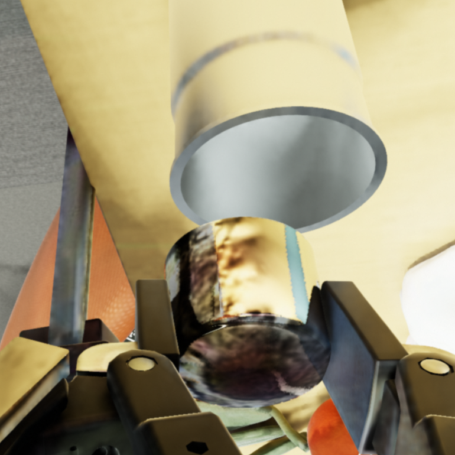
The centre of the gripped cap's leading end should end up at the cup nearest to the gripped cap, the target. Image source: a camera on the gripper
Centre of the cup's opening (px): (275, 177)
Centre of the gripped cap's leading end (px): (238, 266)
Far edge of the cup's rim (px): (279, 229)
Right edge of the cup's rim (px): (374, 164)
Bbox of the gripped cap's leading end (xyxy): [164, 213, 315, 311]
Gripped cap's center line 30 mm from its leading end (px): (247, 367)
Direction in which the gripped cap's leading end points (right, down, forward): [0.05, -0.74, 0.67]
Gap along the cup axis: 28.1 mm
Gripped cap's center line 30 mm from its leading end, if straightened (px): (249, 378)
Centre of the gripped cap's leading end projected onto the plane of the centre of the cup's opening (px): (230, 177)
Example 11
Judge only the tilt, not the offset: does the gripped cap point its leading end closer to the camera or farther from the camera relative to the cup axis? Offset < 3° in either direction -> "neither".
Farther
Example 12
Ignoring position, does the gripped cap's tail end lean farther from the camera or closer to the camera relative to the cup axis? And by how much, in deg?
Closer, 10.2°
